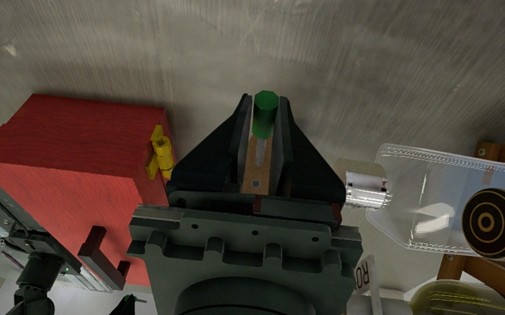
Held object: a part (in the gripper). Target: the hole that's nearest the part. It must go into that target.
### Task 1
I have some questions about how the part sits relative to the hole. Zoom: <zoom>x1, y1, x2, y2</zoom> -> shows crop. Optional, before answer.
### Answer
<zoom>200, 100, 300, 200</zoom>
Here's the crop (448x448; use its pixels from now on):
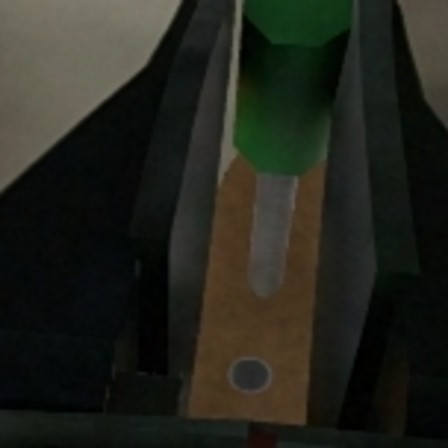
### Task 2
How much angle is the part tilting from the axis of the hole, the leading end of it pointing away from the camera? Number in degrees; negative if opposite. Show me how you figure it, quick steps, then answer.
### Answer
Leading end at (263, 290)
50 mm back along its center line: (283, 128)
If it were straight, that would be at (289, 81)
The difference has a component of 42.7 px nearer to the camera
At about 4.84 px/mm, that's 42.7 / 4.84 = 8.8 mm
Its tail end leans asin(8.8 / 50) = 10° that way, so its leading end points further from the camera
=> +10
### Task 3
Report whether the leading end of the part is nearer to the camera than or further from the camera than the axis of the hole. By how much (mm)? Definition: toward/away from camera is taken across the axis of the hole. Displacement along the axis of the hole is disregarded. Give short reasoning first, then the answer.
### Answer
Leading end at (263, 290), hole at (250, 375)
Gap along the axis ≈ 16.9 mm
Pushed straight in, it lands at (256, 345)
Its miss has a component of 29.7 px further from the camera
Scale that way ≈ 4.47 px/mm
Offset = 29.7 / 4.47 = 6.6 mm
=> 6.6 mm further
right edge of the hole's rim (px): (269, 377)
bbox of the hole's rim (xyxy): [230, 359, 269, 391]
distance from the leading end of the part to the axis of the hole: 6.7 mm
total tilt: 10°
